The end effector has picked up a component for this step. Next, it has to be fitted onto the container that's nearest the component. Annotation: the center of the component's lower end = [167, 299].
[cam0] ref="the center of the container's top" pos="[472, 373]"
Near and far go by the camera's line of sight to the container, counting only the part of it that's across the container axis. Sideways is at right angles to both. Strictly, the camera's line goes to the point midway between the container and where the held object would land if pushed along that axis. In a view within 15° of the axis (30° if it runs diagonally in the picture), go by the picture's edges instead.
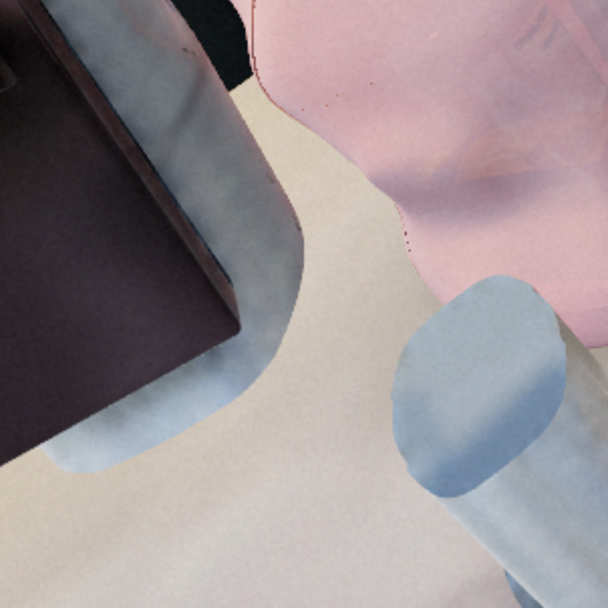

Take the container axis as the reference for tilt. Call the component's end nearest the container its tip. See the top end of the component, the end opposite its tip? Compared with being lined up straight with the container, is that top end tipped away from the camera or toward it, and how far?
Toward the camera, 9 degrees.
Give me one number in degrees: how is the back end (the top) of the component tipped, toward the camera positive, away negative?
+9°
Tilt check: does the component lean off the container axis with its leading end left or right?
left
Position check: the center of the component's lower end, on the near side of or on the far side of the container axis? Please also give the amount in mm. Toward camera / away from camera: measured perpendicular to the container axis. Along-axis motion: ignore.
10 mm to the near side
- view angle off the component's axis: 64°
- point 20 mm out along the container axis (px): [369, 260]
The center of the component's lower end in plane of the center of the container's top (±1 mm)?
no
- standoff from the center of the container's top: 36 mm
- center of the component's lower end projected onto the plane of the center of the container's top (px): [393, 517]
